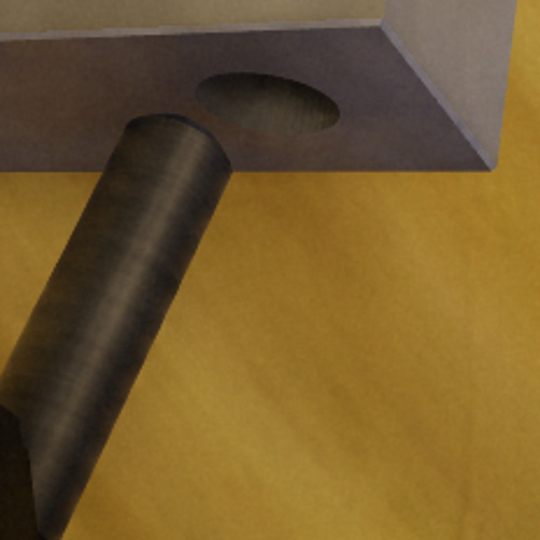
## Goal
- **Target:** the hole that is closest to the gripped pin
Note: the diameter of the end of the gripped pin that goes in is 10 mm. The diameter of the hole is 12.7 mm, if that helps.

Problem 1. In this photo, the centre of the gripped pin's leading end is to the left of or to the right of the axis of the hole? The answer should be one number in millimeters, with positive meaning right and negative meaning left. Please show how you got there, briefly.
Leading end at (184, 139), hole at (266, 104)
Gap along the axis ≈ 4.9 mm
Pushed straight in, it lands at (193, 87)
Its miss has a component of 74.7 px left
Scale that way ≈ 11.52 px/mm
Offset = 74.7 / 11.52 = 6.5 mm
So: -6.5
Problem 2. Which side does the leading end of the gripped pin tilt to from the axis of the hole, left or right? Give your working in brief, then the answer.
Leading end at (184, 139)
30 mm back along its center line: (41, 432)
If it were straight, that would be at (121, 477)
The difference has a component of 85.0 px left
At about 12.51 px/mm, that's 85.0 / 12.51 = 6.8 mm
Its rear end leans asin(6.8 / 30) = 13° that way, so its leading end points right
So: right
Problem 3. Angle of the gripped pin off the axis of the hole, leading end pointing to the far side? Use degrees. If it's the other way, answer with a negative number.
9
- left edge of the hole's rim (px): (194, 91)
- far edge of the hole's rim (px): (260, 131)
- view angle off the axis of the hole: 67°
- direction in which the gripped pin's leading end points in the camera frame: [0.43, -0.74, 0.51]
